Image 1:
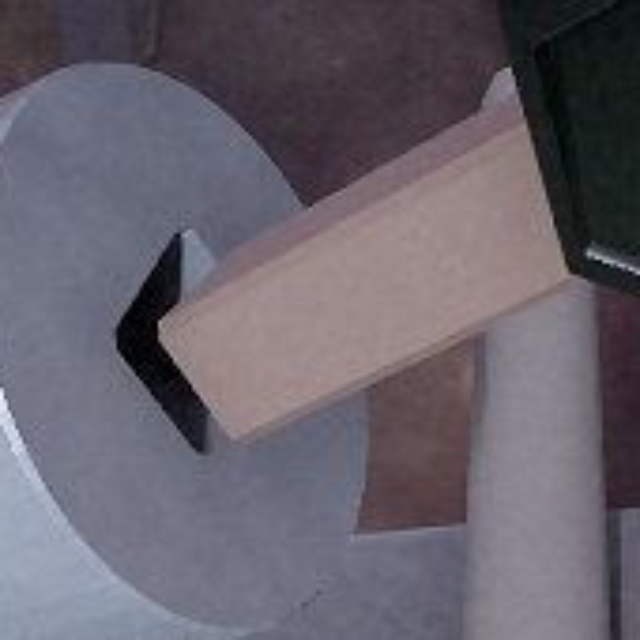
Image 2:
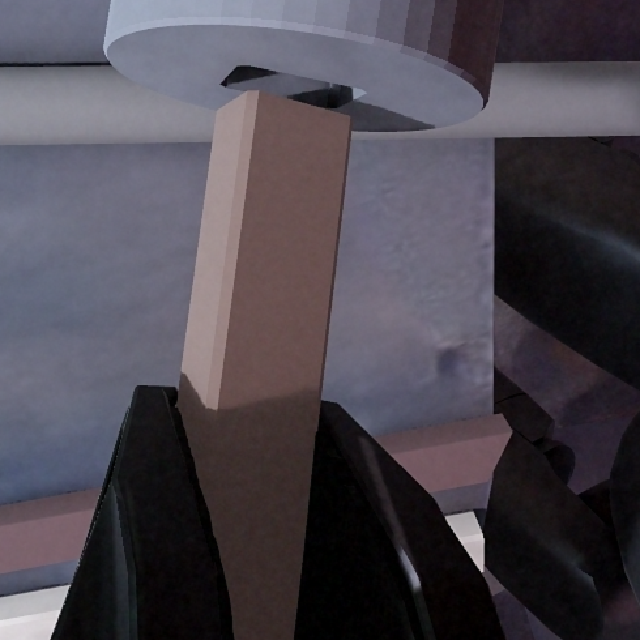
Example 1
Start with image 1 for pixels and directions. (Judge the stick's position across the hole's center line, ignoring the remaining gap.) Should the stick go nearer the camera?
Yes

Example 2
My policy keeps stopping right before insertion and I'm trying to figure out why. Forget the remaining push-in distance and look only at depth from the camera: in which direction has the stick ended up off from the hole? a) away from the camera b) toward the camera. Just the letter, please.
a

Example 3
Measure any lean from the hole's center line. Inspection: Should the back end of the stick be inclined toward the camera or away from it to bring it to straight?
The back end should be inclined 3° away from the camera.

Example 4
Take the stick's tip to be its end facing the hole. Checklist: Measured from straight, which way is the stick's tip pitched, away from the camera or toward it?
The tip is pitched 3° away from the camera.

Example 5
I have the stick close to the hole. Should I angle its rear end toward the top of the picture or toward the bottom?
Bottom

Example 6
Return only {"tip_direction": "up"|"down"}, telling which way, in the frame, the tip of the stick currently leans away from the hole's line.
{"tip_direction": "down"}

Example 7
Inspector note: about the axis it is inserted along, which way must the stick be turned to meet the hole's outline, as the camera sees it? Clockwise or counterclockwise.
counterclockwise

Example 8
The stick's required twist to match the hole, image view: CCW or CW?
CCW

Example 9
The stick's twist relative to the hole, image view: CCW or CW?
CW

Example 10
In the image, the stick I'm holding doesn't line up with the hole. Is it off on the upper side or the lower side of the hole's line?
lower
